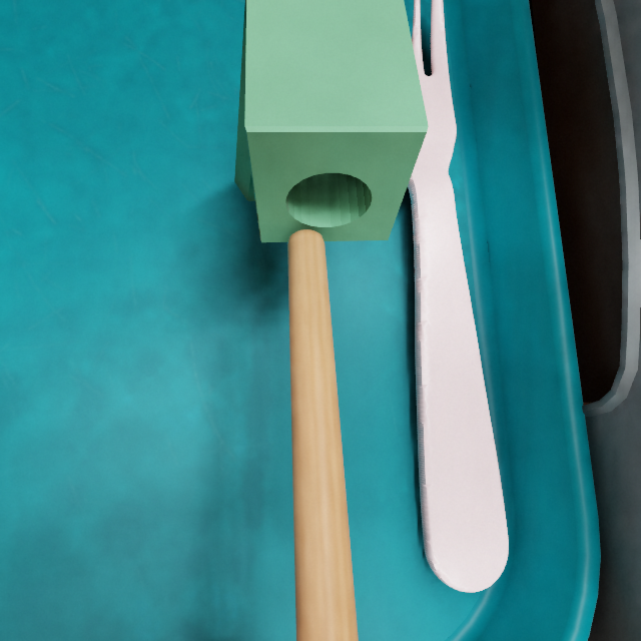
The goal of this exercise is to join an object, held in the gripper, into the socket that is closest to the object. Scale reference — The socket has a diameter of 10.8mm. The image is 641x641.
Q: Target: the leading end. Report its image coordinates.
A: (305, 236)
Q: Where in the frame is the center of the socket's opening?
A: (328, 202)
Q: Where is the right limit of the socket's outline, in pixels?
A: (371, 199)
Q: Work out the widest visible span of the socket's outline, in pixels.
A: 86 px
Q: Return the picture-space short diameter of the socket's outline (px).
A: 54 px
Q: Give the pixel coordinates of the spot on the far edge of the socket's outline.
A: (329, 227)
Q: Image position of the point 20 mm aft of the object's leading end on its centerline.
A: (313, 379)
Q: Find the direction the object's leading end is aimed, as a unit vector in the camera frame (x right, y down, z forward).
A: [-0.06, -0.93, 0.35]
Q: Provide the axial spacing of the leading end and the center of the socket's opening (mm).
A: 1 mm
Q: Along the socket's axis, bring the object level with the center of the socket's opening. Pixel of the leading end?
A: (305, 229)
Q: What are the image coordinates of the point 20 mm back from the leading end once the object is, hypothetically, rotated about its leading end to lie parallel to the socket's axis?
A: (312, 378)
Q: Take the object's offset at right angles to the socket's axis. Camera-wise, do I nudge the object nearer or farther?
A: nearer
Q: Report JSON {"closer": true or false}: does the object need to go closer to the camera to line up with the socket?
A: {"closer": true}
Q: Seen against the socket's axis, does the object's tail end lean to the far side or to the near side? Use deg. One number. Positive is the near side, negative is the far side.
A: -1
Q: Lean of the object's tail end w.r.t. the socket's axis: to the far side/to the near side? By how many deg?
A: far side, 1°
